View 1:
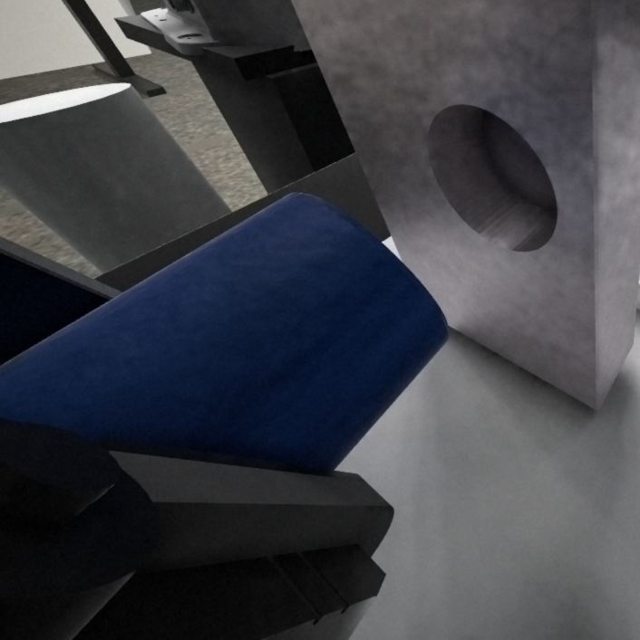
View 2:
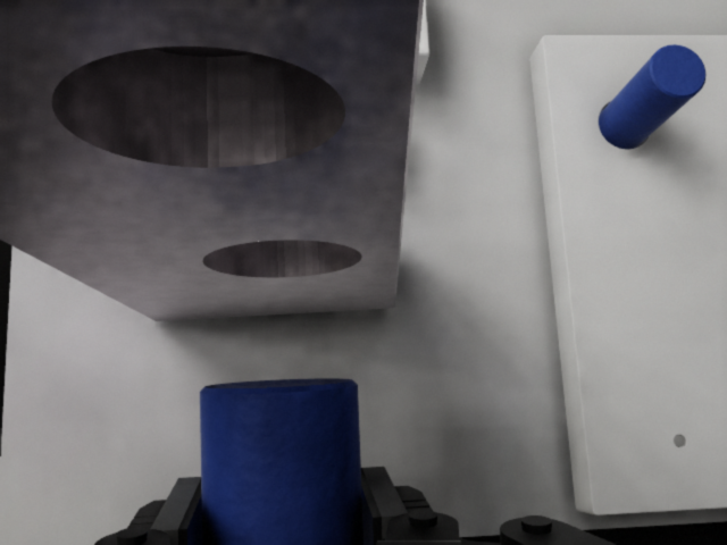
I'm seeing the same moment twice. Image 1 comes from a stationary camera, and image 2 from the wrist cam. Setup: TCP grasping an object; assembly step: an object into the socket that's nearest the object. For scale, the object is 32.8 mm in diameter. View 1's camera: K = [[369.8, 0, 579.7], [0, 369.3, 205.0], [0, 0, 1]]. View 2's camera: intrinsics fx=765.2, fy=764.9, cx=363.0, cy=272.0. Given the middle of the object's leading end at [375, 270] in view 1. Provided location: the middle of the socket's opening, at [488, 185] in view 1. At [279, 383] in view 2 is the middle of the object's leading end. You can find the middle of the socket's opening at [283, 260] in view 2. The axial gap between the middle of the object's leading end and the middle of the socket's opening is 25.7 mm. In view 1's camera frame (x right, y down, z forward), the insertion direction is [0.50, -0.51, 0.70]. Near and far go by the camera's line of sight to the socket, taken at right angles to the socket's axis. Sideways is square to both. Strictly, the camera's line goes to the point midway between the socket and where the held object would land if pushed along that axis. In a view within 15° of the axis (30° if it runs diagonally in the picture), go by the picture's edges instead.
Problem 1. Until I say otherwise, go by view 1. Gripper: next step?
Swing the object's rear end 5.1 degrees toward the top of the picture and 5.3 degrees nearer to the camera, pivoting on its leading end. Move the object 1 mm toward the top of the picture and 3 mm nearer to the camera. Then slide it straight in.
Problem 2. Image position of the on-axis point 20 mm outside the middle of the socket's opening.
[407, 242]
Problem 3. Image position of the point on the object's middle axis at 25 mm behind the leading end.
[200, 417]
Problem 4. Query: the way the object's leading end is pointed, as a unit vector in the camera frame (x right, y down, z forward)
[0.51, -0.61, 0.61]
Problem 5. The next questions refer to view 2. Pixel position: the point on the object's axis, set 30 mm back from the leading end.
[283, 529]
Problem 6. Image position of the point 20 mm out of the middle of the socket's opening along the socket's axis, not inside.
[286, 354]
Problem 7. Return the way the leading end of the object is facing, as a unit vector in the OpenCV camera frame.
[-0.04, -1.00, 0.09]
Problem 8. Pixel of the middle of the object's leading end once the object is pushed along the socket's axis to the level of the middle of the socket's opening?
[275, 263]
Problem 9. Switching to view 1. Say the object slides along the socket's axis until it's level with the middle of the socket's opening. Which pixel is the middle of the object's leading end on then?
[483, 193]
